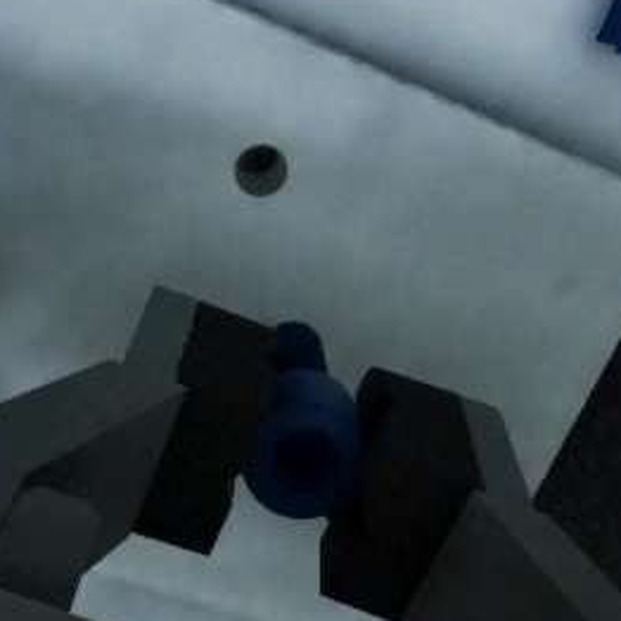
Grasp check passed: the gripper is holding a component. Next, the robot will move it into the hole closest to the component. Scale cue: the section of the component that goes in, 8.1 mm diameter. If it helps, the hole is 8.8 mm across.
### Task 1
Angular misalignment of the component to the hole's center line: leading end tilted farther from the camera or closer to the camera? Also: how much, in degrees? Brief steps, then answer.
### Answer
If it were straight, the component would be seen about 30° from end-on
It's seen about 23° from end-on
Its tail end leans 30 - 23 = 7° closer to the camera, so its leading end points farther from the camera
Answer: 7 deg farther

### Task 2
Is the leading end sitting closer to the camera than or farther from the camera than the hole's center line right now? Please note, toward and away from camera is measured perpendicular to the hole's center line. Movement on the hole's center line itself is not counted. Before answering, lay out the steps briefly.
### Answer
Leading end at [291, 348], hole at [261, 171]
Gap along the axis ≈ 30.6 mm
Pushed straight in, it lands at [270, 260]
Its miss has a component of 88.5 px farther from the camera
Scale that way ≈ 5.5 px/mm
Offset = 88.5 / 5.5 = 16.1 mm
Answer: Farther

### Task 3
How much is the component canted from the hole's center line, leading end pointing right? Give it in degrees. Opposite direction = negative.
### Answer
+3
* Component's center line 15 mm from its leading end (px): [297, 401]
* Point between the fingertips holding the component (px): [301, 386]
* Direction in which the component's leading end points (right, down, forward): [-0.02, -0.11, 0.99]
